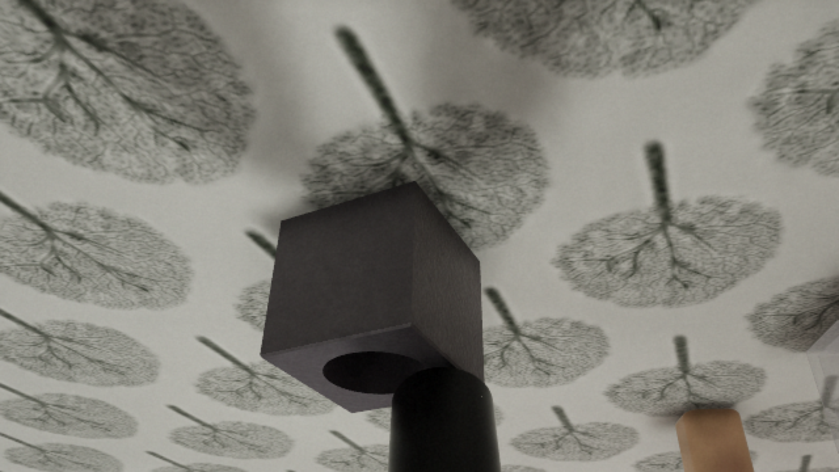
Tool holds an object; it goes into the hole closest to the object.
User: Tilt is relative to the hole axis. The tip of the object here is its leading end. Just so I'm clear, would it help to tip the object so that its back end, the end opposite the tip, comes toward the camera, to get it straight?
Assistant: No
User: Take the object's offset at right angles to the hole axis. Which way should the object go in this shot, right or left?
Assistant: It should go left.
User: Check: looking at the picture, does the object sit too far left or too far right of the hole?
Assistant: Too far right
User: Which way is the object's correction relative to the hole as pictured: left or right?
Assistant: Left
